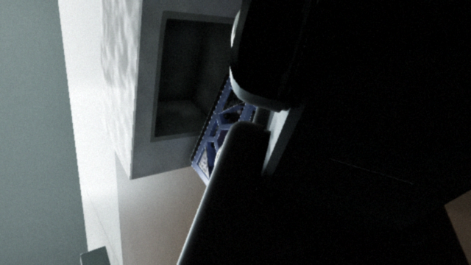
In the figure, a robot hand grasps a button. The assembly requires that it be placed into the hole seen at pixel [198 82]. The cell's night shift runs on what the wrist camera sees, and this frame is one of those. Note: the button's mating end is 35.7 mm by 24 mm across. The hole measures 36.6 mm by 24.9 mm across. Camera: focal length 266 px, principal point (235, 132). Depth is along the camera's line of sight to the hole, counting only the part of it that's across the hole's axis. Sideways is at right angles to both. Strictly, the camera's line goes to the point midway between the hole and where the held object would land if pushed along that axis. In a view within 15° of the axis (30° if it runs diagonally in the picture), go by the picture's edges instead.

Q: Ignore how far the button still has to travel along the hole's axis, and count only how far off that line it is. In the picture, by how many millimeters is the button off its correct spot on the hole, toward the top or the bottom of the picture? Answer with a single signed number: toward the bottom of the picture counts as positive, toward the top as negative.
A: +2 mm

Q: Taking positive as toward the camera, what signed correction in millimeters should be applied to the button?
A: +21 mm

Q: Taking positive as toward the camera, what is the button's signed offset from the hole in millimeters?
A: -21 mm

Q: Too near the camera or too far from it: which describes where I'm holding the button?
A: Too far from it.

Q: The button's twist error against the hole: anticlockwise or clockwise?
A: The twist error is clockwise.
